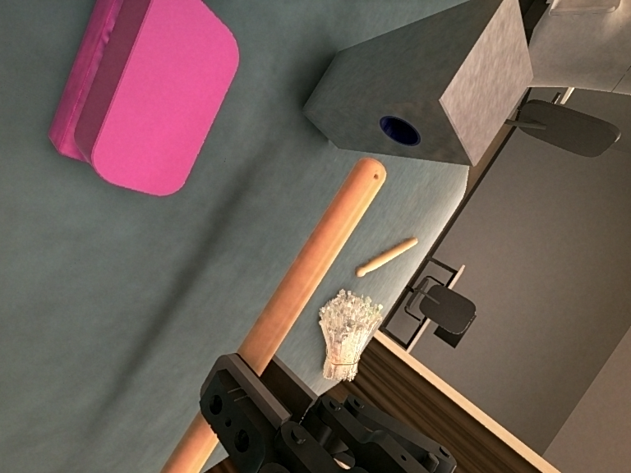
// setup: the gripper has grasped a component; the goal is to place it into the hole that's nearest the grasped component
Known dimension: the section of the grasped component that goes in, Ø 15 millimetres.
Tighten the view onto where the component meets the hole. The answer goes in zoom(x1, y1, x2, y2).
zoom(280, 50, 490, 260)
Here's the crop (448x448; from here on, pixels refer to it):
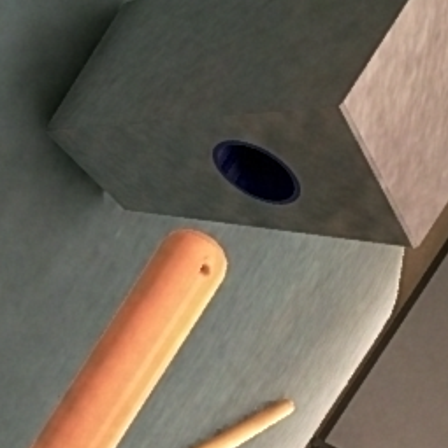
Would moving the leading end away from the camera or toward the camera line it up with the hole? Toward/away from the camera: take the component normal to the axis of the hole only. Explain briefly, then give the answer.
Leading end at [205, 239], hole at [255, 174]
Gap along the axis ≈ 20.6 mm
Pushed straight in, it lands at [259, 154]
Its miss has a component of 18.8 px toward the camera
Scale that way ≈ 2.36 px/mm
Offset = 18.8 / 2.36 = 8.0 mm
=> away
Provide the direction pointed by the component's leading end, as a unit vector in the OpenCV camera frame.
[0.53, -0.84, -0.02]
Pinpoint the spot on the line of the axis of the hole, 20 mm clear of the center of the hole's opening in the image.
[206, 250]
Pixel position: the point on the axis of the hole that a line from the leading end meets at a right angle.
[204, 252]
